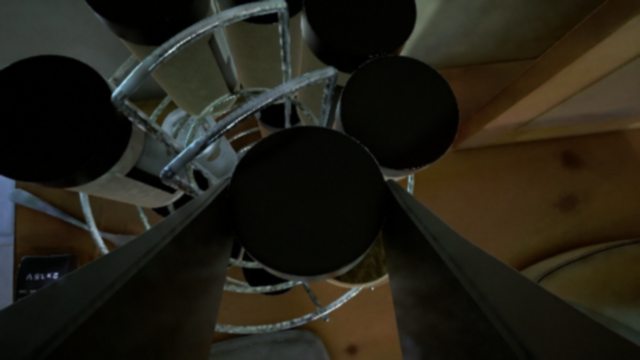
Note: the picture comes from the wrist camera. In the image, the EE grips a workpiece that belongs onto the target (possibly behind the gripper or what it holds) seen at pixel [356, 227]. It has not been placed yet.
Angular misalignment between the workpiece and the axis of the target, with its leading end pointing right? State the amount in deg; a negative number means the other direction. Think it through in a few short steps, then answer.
Leading end at [308, 207]
10 mm back along its center line: [307, 195]
If it were straight, that would be at [310, 203]
The difference has a component of 2.7 px left
At about 3.53 px/mm, that's 2.7 / 3.53 = 0.8 mm
Its tail end leans asin(0.8 / 10) = 5° that way, so its leading end points right
Answer: +5
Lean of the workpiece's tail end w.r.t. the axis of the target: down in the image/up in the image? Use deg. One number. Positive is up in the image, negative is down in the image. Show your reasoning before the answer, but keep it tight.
Leading end at [308, 207]
10 mm back along its center line: [307, 195]
If it were straight, that would be at [310, 203]
The difference has a component of 8.1 px up in the image
At about 3.51 px/mm, that's 8.1 / 3.51 = 2.3 mm
Its tail end leans asin(2.3 / 10) = 13° that way, so its leading end points down in the image
Answer: +13
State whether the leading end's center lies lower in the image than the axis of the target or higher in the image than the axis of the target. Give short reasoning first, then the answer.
Leading end at [308, 207], target at [356, 227]
Gap along the axis ≈ 16.1 mm
Pushed straight on, it lands at [306, 212]
Its miss has a component of 15.2 px up in the image
Scale that way ≈ 2.77 px/mm
Offset = 15.2 / 2.77 = 5.5 mm
Answer: Higher
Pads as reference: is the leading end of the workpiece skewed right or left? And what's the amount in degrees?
1 deg left
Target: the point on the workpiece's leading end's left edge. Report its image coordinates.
[236, 208]
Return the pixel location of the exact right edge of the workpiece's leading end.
[380, 206]
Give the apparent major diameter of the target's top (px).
109
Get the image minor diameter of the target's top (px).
104
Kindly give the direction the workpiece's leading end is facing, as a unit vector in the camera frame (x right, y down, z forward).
[0.00, 0.41, 0.91]
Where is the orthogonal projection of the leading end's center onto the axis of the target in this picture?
[366, 225]
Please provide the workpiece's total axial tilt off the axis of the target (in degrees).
14
